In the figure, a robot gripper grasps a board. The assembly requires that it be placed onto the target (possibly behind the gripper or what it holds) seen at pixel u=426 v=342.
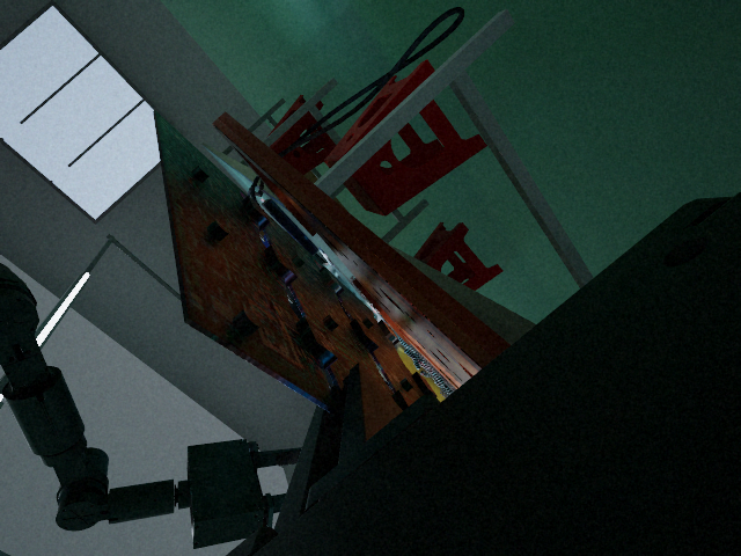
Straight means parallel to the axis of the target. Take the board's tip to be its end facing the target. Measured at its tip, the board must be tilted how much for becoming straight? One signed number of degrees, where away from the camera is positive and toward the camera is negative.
+8°
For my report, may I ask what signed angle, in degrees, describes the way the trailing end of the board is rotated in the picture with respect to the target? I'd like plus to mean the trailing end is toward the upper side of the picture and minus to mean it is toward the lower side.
+3°
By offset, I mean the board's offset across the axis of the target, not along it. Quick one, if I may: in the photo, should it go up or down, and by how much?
Down, 28.6 mm
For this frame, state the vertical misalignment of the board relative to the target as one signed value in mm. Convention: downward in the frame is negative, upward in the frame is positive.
+28.6 mm
